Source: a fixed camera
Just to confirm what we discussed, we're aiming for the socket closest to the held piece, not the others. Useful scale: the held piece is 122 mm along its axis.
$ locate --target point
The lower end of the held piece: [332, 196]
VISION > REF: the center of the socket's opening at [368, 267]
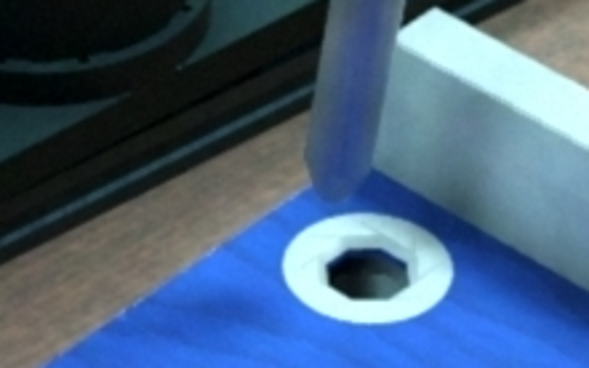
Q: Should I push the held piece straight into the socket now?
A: Not yet. Tilt the held piece's rear end 6° left and 3° to the near side, pivoting on its leading end. Shift the held piece 4.1 mm right and 2.9 mm to the far side. Then guide it straight in.
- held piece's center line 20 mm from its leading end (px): [361, 37]
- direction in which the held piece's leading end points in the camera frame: [-0.15, 0.80, 0.58]
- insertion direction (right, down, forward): [-0.04, 0.78, 0.62]
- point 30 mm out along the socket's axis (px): [380, 40]
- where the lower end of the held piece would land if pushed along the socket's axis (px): [328, 283]
